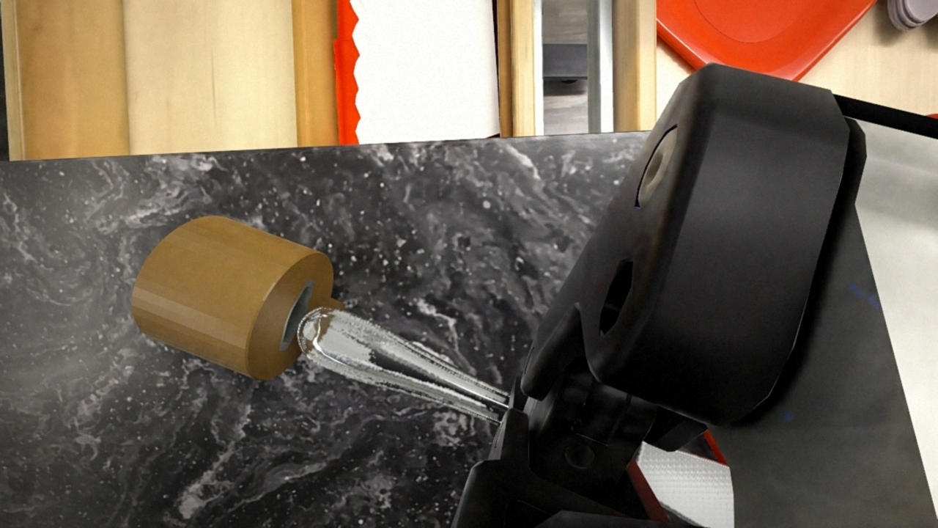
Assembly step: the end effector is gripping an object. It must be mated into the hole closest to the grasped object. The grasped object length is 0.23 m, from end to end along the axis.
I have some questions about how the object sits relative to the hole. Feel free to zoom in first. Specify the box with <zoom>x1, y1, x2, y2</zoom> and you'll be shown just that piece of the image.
<zoom>230, 250, 480, 500</zoom>
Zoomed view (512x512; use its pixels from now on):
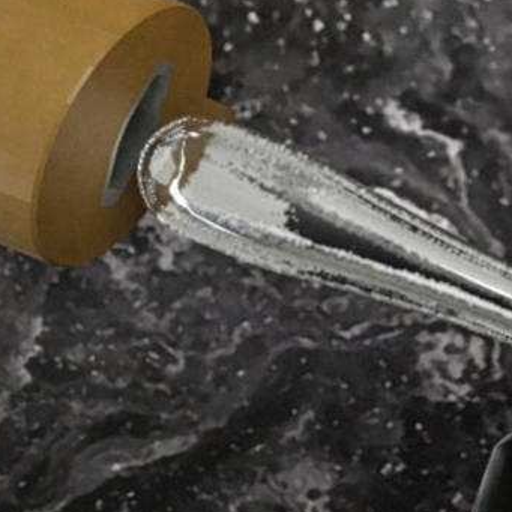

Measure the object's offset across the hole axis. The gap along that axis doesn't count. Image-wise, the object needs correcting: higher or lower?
Higher

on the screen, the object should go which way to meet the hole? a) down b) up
b

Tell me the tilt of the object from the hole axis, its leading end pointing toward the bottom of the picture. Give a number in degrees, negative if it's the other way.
-1

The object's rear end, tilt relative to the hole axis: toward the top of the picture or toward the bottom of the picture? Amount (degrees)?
Down, 1°

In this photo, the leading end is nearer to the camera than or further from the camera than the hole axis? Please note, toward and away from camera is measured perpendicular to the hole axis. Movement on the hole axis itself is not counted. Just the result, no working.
Further

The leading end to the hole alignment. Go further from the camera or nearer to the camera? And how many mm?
Nearer, 1.8 mm

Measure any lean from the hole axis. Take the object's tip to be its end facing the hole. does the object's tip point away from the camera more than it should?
yes

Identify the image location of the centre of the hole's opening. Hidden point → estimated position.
(137,132)

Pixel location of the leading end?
(144,151)

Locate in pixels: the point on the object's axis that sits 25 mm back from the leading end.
(273,204)

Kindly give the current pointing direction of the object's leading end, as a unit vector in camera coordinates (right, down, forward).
[-0.93, -0.33, 0.16]

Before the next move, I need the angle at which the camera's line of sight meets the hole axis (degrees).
65°

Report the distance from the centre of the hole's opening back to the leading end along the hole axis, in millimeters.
1.8 mm

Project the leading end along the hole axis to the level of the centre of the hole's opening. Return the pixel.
(135,147)

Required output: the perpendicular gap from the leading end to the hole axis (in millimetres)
3.0 mm
